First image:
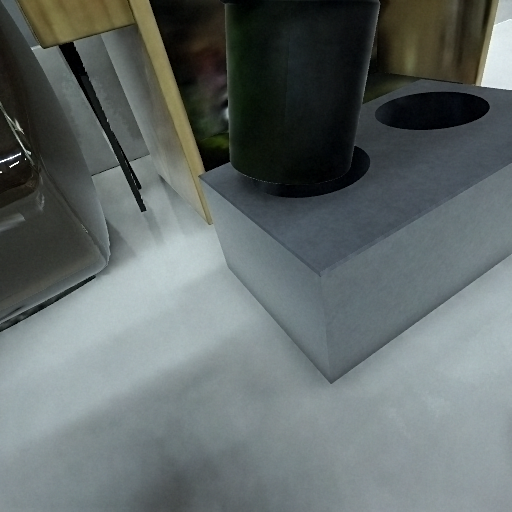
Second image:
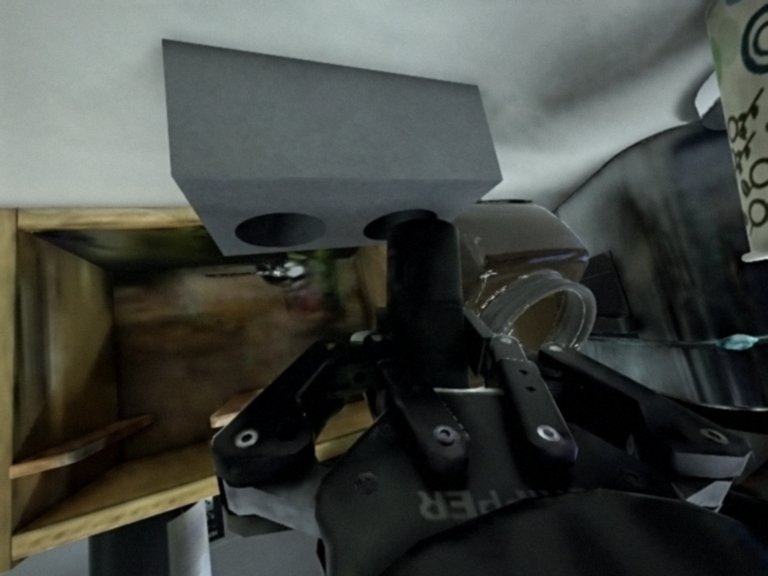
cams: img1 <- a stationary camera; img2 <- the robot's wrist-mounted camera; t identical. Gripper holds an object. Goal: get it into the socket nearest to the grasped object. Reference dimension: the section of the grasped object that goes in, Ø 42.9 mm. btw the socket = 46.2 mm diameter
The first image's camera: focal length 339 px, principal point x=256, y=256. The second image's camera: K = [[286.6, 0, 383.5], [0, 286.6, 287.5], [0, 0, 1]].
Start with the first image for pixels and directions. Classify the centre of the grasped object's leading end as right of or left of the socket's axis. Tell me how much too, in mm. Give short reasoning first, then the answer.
Leading end at x=289, y=160, socket at x=308, y=166
Gap along the axis ≈ 8.0 mm
Pushed straight in, it lands at x=292, y=180
Its miss has a component of 17.6 px left
Scale that way ≈ 2.64 px/mm
Offset = 17.6 / 2.64 = 6.7 mm
So: Left, 6.7 mm

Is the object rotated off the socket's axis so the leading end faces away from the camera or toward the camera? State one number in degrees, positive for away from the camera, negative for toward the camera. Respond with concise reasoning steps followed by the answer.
If it were straight, the object would be seen about 65° from end-on
It's seen about 70° from end-on
Its back end leans 70 - 65 = 5° away from the camera, so its leading end points toward the camera
So: -5

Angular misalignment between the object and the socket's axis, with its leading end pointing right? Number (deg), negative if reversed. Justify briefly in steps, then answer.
Leading end at x=289, y=160
30 mm back along its center line: x=296, y=66
If it were straight, that would be at x=277, y=69
The difference has a component of 19.6 px right
At about 3.32 px/mm, that's 19.6 / 3.32 = 5.9 mm
Its back end leans asin(5.9 / 30) = 11° that way, so its leading end points left
So: -11

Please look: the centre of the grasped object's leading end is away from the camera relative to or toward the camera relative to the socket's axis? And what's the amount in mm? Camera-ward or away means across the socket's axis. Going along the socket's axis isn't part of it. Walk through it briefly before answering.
The first image: leading end at x=289, y=160, socket at x=308, y=166
The second image: leading end at x=421, y=235, socket at x=400, y=226
Let g be the gap along the axis, d the offset away from the first image's camera, and s the offset to the right in the first image
s ≈ -6.7 mm
In the first image it looks 2.8 mm out along the axis: 0.9 g + 0.44 d + 0.01 s = 2.8
In the second image it looks 11.9 mm across the axis (right is positive): -0.86 d - 0.51 s = 11.9
Solving: g = 8.0 mm, d = -9.9 mm
So: Toward, 9.9 mm
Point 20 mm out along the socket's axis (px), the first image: x=303, y=114
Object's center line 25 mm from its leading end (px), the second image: x=423, y=274
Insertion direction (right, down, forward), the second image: [-0.18, -0.97, 0.16]
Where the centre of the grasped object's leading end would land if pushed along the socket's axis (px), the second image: x=419, y=222

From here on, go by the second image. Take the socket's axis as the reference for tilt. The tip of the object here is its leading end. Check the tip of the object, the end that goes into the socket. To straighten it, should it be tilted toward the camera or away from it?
Toward the camera

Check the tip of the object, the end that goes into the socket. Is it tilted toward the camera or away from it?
Away from it
